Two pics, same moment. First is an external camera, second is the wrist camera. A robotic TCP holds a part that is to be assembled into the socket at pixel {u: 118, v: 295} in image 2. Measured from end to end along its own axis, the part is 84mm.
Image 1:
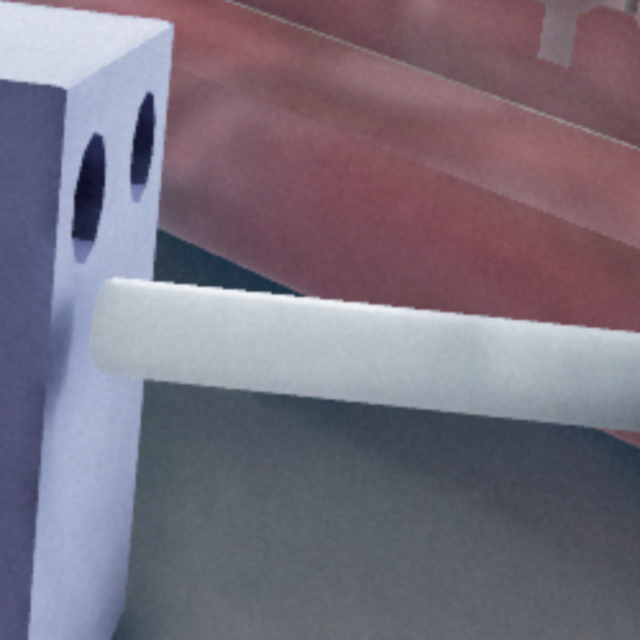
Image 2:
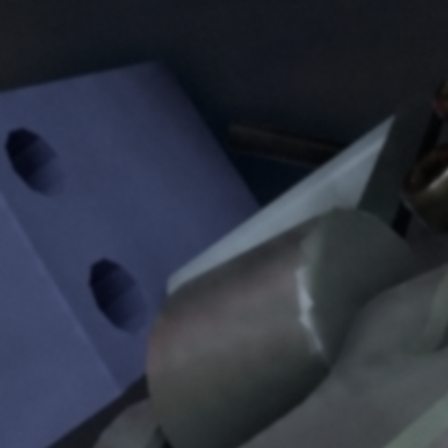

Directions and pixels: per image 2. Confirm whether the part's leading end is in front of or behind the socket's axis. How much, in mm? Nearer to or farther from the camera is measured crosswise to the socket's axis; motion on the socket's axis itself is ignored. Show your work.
Image 2: leading end at (183, 300), socket at (118, 295)
Image 1: leading end at (99, 324), socket at (89, 198)
Let g be the gap along the axis, d the offset away from image 2's camera, and s the offset downward in image 2
s ≈ 4.8 mm
In image 2 it looks 5.6 mm out along the axis: 0.85 g + 0.53 d - 0.01 s = 5.6
In image 1 it looks 8.1 mm across the axis (down is positive): 0.96 d + 0.27 s = 8.1
Solving: g = 2.2 mm, d = 7.1 mm
Final answer: 7.1 mm behind
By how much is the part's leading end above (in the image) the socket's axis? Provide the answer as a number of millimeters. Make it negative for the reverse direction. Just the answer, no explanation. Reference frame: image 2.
-4.8
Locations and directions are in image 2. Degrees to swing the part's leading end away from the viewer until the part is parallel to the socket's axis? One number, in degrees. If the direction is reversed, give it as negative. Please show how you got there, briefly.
If it were straight, the part would be seen about 61° from end-on
It's seen about 60° from end-on
Its rear end leans 61 - 60 = 1° toward the viewer, so its leading end points away from the viewer
Final answer: -1
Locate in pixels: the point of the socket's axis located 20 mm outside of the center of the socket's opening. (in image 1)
(382, 233)
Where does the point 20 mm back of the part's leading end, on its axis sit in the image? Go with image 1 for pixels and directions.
(402, 356)
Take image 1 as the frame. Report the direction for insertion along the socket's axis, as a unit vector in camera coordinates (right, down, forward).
[-0.99, -0.12, 0.01]
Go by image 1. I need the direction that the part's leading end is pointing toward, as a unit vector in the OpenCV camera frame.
[-0.99, -0.10, 0.02]
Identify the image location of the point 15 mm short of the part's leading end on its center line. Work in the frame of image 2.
(279, 231)
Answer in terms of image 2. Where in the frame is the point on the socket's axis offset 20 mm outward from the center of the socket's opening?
(253, 196)
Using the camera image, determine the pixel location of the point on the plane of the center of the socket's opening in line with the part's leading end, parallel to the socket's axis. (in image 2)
(168, 311)
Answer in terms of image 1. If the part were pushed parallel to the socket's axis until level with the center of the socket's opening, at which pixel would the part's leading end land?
(64, 320)
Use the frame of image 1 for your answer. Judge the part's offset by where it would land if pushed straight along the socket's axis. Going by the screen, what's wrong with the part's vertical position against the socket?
It's low
